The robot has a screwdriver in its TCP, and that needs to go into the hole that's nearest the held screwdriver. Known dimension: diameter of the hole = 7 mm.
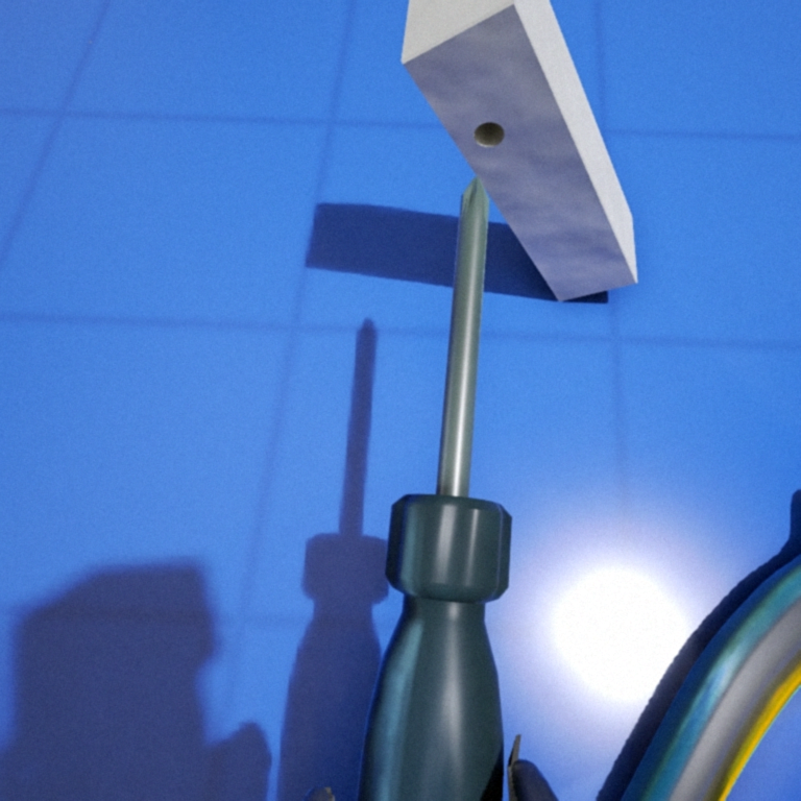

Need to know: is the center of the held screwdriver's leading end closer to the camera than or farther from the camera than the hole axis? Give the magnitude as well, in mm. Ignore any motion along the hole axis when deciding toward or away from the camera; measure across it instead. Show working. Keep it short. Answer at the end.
Leading end at (476, 178), hole at (489, 135)
Gap along the axis ≈ 15.9 mm
Pushed straight in, it lands at (479, 124)
Its miss has a component of 10.4 px closer to the camera
Scale that way ≈ 3.65 px/mm
Offset = 10.4 / 3.65 = 2.8 mm
Answer: closer, 2.8 mm

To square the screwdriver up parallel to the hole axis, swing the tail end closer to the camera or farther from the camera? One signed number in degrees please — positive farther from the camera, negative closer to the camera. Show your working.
If it were straight, the screwdriver would be seen about 45° from end-on
It's seen about 53° from end-on
Its tail end leans 53 - 45 = 8° farther from the camera, so its leading end points closer to the camera
Answer: -8

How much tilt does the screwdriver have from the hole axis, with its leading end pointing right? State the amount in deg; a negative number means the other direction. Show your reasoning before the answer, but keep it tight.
Leading end at (476, 178)
50 mm back along its center line: (459, 402)
If it were straight, that would be at (465, 389)
The difference has a component of 5.5 px left
At about 5.38 px/mm, that's 5.5 / 5.38 = 1.0 mm
Its tail end leans asin(1.0 / 50) = 1° that way, so its leading end points right
Answer: 1
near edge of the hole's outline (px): (489, 122)
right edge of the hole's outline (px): (504, 134)
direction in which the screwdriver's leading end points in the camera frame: [0.10, -0.96, 0.26]
